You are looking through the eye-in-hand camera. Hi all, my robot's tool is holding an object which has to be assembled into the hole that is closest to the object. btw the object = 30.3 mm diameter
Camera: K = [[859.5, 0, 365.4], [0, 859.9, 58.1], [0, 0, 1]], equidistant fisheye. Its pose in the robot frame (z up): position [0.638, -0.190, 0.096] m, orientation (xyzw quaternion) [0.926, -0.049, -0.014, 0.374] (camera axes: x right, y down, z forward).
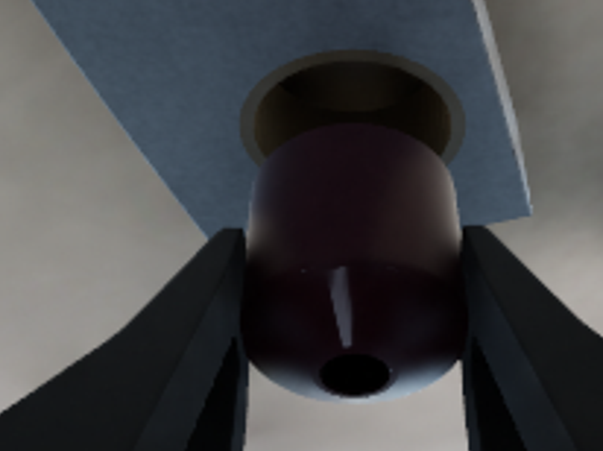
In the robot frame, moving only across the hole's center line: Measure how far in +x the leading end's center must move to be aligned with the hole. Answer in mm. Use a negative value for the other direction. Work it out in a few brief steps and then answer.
Move right ≈ -0.1 mm, along [0.99, -0.11, 0.00]
Move away from the camera ≈ 0.6 mm, along [-0.11, -0.99, 0.00]
x: -0.1 × 0.99 + 0.6 × -0.11 = -0.2 mm
Answer: -0.2

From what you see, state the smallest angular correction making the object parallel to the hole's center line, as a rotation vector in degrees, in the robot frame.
[12, -2, 0]

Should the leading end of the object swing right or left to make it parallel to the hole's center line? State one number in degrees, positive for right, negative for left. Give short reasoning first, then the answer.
Leading end at [353, 203]
30 mm back along its center line: [354, 364]
If it were straight, that would be at [353, 388]
The difference has a component of 1.0 px right
At about 7.96 px/mm, that's 1.0 / 7.96 = 0.1 mm
Its rear end leans asin(0.1 / 30) = 0° that way
Answer: 0

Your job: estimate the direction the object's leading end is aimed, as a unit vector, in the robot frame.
[-0.03, -0.20, -0.98]

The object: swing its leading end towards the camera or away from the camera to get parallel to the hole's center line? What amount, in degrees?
12° towards

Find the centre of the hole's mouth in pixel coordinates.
[352, 132]

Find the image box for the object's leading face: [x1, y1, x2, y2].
[251, 121, 455, 272]

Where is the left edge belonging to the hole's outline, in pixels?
[253, 131]

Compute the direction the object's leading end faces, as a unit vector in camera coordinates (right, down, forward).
[-0.02, -0.53, 0.85]

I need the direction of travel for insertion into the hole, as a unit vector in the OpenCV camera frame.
[-0.01, -0.69, 0.72]

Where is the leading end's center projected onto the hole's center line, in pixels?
[352, 205]

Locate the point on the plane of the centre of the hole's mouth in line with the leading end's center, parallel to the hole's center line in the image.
[352, 129]
